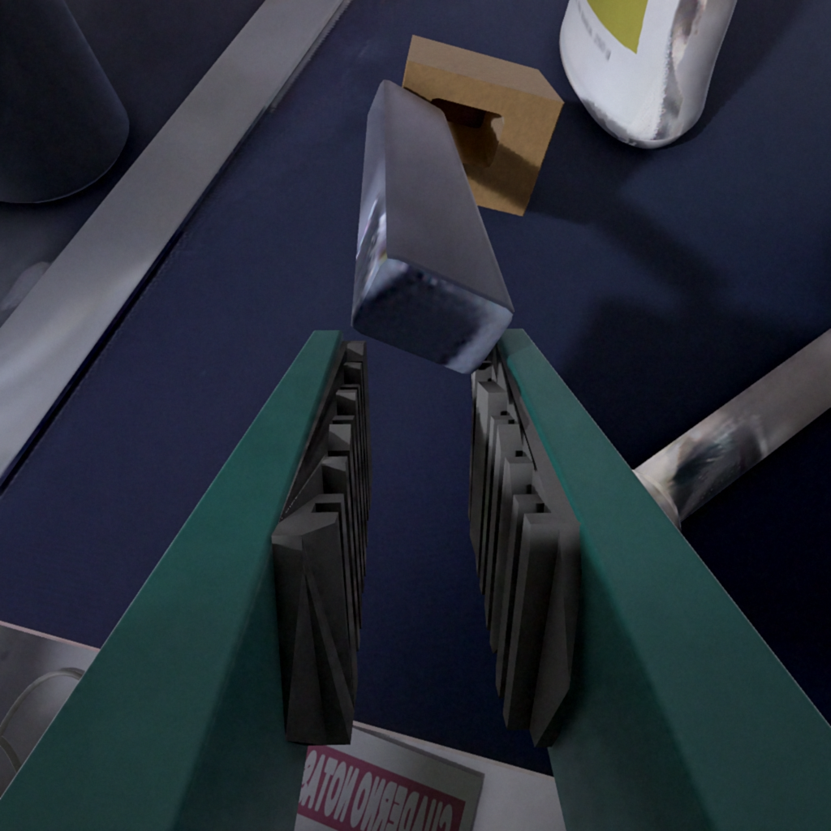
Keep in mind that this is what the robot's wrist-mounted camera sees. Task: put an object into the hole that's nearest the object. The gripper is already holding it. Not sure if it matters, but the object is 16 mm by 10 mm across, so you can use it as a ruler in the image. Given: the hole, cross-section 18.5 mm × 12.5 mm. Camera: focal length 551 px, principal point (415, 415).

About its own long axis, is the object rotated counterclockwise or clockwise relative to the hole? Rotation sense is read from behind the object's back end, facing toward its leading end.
clockwise
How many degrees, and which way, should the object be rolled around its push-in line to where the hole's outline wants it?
14° counterclockwise.
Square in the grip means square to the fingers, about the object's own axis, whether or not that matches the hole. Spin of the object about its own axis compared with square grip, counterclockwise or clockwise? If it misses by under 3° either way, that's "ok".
clockwise
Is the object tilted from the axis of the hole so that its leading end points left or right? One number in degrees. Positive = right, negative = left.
-4
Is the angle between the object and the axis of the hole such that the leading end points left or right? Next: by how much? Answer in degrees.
left, 4°
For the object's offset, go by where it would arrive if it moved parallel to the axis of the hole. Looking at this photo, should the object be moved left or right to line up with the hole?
It should be moved right.
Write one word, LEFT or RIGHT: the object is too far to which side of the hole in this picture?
LEFT
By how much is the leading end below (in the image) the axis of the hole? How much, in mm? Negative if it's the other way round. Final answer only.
-4.7
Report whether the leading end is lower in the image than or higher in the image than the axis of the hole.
higher
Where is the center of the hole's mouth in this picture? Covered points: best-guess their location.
(461, 134)
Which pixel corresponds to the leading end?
(405, 116)
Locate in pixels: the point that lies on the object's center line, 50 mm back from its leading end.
(415, 190)
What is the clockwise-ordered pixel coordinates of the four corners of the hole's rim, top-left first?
(430, 95), (506, 115), (490, 169), (418, 151)
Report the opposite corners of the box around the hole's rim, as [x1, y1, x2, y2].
[418, 95, 506, 169]
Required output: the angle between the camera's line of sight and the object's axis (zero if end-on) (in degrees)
12°
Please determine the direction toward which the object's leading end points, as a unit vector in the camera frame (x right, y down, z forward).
[-0.05, -0.65, 0.76]
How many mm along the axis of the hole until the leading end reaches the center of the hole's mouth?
Unclear when looking along the axis: probably 0 to 7 mm. A look from the side would help.
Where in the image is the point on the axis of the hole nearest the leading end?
(462, 138)
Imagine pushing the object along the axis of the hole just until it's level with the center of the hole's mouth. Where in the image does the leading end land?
(406, 112)
